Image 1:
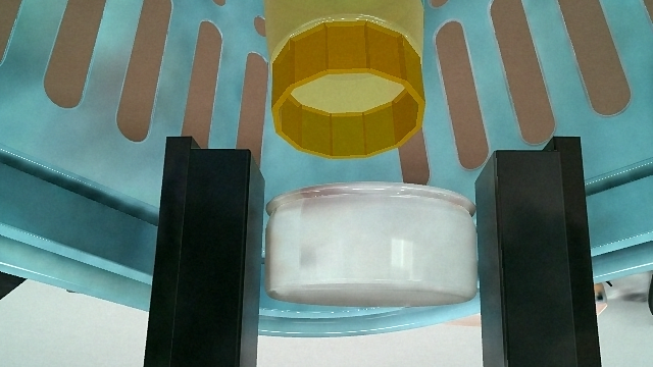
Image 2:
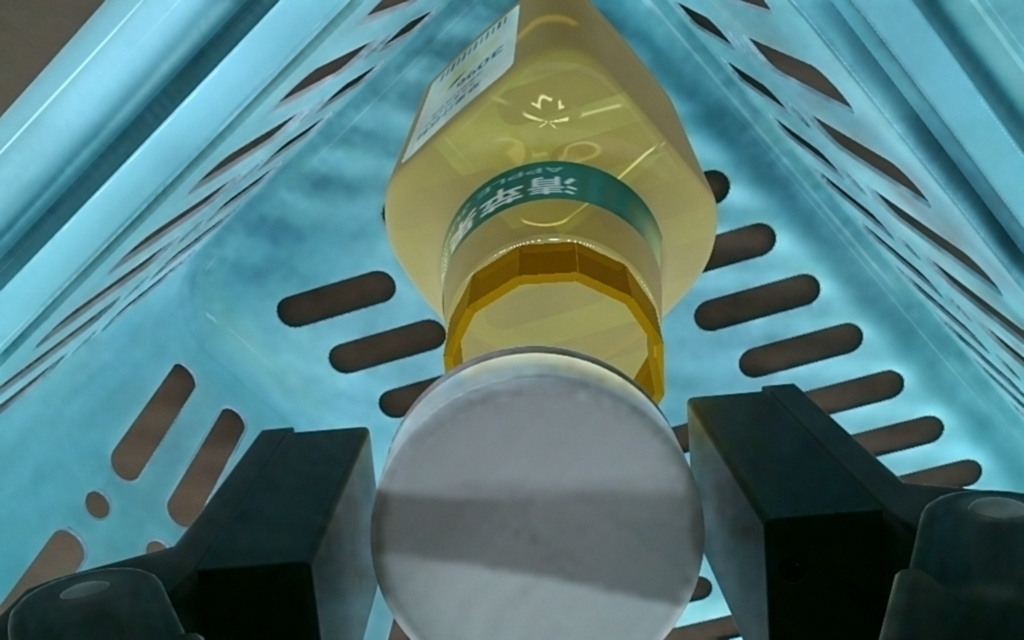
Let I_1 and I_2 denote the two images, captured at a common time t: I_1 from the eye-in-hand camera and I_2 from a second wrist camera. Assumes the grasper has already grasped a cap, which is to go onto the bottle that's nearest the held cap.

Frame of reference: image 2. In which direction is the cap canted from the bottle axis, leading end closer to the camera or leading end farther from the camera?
farther

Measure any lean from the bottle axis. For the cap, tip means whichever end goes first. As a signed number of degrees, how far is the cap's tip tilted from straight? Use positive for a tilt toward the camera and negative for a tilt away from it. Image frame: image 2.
-15°

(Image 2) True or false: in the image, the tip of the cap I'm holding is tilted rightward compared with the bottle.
False

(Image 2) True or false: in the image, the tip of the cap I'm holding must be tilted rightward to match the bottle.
True

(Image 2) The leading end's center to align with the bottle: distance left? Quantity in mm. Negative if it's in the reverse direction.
-3

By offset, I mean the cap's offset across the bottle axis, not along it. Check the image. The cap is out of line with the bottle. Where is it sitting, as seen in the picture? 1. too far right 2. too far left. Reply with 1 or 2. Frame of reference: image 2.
2

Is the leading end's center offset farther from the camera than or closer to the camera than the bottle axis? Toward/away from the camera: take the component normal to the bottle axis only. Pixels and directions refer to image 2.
farther

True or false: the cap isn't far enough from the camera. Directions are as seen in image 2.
False
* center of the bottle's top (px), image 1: [348, 118]
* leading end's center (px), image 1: [369, 208]
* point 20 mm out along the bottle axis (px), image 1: [352, 200]
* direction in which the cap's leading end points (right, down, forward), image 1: [0.02, -0.96, 0.26]
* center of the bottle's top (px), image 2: [554, 374]
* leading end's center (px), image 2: [534, 494]
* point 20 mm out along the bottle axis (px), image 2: [556, 445]
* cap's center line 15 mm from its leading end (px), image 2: [537, 536]
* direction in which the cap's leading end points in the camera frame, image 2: [0.00, -0.16, 0.99]
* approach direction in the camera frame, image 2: [0.03, -0.41, 0.91]
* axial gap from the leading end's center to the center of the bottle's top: 24 mm
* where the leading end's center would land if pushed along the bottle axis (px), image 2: [535, 402]
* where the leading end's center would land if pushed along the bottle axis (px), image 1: [363, 105]

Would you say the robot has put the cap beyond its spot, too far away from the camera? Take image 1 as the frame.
No

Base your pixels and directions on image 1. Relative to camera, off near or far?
Near

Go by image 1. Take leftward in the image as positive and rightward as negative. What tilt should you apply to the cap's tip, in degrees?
3°

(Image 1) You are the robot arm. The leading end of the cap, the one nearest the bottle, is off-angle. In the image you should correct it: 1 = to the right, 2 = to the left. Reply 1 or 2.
2
